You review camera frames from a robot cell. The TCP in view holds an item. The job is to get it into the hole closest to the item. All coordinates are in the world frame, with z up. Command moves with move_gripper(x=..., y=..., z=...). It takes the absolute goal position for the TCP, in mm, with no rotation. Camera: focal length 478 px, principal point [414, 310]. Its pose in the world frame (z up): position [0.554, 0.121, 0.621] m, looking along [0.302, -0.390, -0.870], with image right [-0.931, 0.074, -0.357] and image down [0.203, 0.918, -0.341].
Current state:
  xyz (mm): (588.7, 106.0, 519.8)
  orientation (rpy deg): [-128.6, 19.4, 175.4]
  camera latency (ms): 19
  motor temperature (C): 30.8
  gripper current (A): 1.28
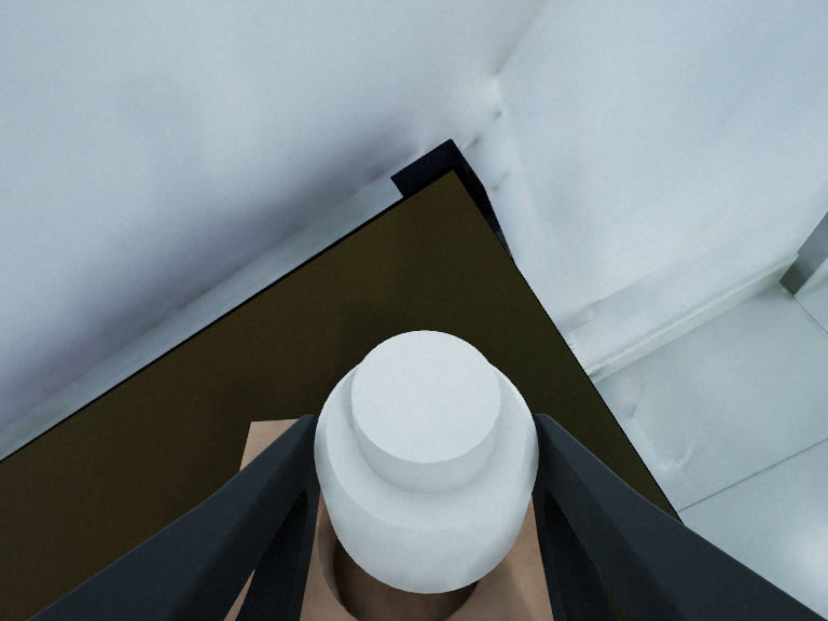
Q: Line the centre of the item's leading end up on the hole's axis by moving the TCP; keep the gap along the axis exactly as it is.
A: move_gripper(x=596.5, y=105.7, z=522.1)
